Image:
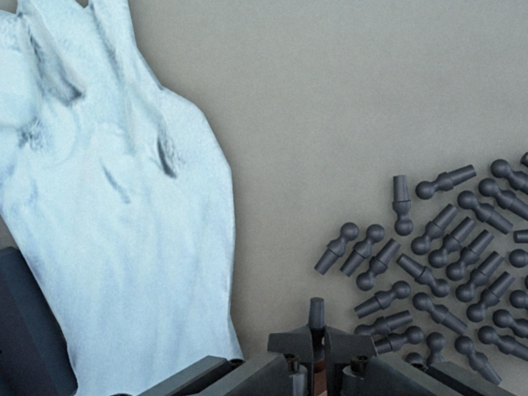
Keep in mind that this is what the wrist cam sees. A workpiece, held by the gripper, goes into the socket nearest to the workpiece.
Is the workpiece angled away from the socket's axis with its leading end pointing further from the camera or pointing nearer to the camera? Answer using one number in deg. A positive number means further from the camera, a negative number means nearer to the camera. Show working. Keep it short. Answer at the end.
Leading end at (315, 361)
20 mm back along its center line: (316, 307)
If it were straight, that would be at (317, 315)
The difference has a component of 8.7 px further from the camera
At about 1.77 px/mm, that's 8.7 / 1.77 = 4.9 mm
Its back end leans asin(4.9 / 20) = 14° that way, so its leading end points nearer to the camera
Answer: -14
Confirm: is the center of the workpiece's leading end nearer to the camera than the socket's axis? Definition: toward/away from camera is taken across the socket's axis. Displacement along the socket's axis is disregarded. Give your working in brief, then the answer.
Leading end at (315, 361), socket at (314, 365)
Gap along the axis ≈ 0.3 mm
Pushed straight in, it lands at (315, 361)
Its miss has a component of 3.7 px further from the camera
Scale that way ≈ 1.92 px/mm
Offset = 3.7 / 1.92 = 1.9 mm
Answer: No
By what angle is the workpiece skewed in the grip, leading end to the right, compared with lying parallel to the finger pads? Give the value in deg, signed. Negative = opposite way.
0
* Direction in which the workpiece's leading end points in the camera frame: [-0.01, 0.97, 0.23]
